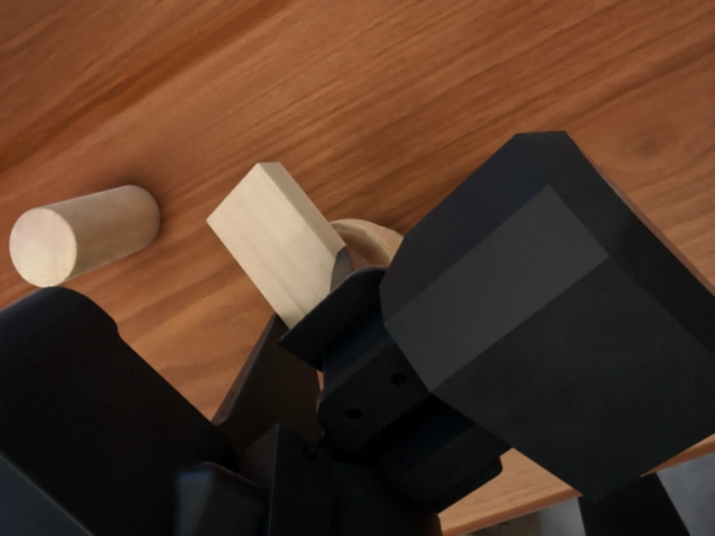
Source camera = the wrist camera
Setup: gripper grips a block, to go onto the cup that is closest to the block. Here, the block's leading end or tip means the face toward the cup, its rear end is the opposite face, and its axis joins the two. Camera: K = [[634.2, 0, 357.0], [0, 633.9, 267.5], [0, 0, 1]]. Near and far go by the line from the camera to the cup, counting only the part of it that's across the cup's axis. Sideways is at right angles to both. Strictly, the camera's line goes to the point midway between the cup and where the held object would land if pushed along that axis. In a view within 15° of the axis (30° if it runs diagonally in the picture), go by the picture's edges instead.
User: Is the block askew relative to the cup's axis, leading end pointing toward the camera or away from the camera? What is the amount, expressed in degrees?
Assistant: toward, 9.9 degrees
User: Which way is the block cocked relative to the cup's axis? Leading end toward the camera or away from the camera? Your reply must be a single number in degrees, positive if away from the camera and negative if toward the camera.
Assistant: -9.9
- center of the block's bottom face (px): (332, 289)
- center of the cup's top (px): (337, 288)
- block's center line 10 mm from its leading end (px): (319, 294)
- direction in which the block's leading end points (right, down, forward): [0.40, -0.15, 0.90]
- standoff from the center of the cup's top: 6.3 mm
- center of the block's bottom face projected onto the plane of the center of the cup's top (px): (337, 286)
